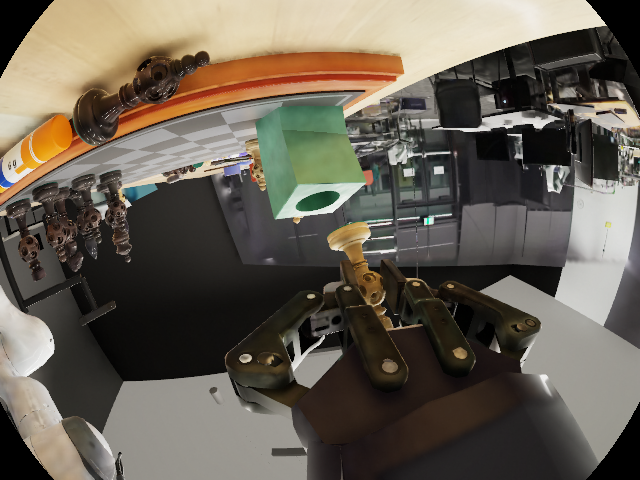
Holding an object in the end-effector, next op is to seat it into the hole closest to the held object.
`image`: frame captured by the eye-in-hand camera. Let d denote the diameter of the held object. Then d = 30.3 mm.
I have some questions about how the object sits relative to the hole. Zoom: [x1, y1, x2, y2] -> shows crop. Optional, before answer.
[200, 130, 420, 350]
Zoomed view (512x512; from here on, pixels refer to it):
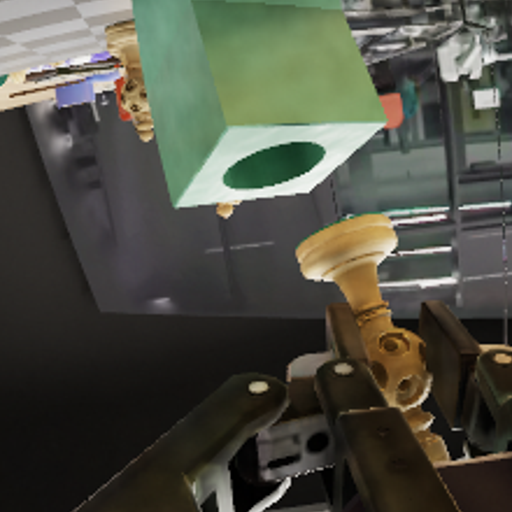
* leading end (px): (341, 232)
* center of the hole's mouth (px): (274, 167)
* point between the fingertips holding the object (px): (384, 330)
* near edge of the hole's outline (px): (265, 148)
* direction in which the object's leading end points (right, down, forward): [-0.30, -0.92, 0.26]
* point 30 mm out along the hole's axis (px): (302, 256)
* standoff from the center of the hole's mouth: 26.9 mm
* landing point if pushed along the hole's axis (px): (315, 153)

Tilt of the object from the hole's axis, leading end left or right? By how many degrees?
2° left

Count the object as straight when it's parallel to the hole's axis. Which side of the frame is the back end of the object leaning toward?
Right

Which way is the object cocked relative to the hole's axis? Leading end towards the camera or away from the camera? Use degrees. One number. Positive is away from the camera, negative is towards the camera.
3

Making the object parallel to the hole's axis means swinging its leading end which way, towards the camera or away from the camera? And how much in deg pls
3° towards
